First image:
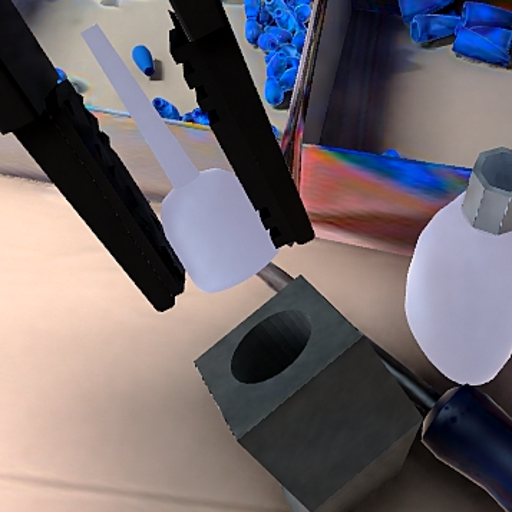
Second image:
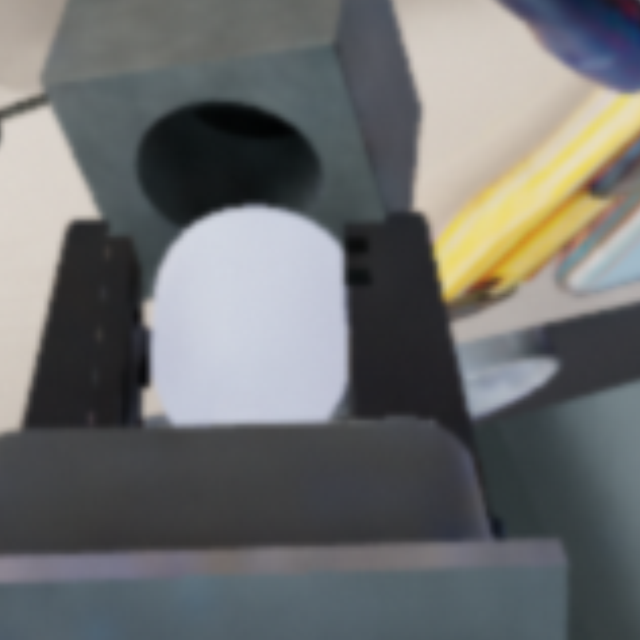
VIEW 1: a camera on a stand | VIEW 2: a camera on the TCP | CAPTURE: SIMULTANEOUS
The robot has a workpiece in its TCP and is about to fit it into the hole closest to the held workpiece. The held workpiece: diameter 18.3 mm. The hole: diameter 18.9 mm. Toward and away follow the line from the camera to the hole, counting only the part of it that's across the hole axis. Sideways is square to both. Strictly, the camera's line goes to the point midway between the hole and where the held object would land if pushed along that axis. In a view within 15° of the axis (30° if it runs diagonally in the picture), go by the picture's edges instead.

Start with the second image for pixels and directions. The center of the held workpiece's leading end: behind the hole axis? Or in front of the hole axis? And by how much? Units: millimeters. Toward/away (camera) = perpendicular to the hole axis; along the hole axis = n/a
In front, 3.3 mm

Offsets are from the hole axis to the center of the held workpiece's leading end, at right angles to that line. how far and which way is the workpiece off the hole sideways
4.7 mm right

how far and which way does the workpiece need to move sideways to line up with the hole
4.7 mm left

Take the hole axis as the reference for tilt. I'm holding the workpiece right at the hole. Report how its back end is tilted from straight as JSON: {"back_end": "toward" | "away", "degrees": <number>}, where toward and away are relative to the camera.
{"back_end": "toward", "degrees": 9}

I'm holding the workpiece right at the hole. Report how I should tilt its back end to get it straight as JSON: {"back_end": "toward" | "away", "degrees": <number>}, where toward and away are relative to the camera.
{"back_end": "away", "degrees": 9}

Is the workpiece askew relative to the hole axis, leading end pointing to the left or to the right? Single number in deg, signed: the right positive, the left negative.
-3

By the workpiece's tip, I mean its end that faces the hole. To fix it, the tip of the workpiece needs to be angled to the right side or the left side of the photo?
It needs to be angled to the right side.
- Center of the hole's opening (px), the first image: (270, 345)
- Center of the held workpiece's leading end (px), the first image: (240, 263)
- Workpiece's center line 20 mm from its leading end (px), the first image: (179, 169)
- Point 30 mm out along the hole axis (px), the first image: (175, 235)
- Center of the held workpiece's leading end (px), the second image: (257, 286)
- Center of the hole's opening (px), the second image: (229, 175)
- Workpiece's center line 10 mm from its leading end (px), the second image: (250, 356)
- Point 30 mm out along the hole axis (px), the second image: (181, 405)
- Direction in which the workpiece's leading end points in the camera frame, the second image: [0.01, -0.55, 0.84]
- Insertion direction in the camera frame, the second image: [0.09, -0.66, 0.75]
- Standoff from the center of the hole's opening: 17.5 mm
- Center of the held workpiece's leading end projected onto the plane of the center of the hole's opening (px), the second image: (280, 160)
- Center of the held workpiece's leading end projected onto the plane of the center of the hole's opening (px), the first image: (290, 325)
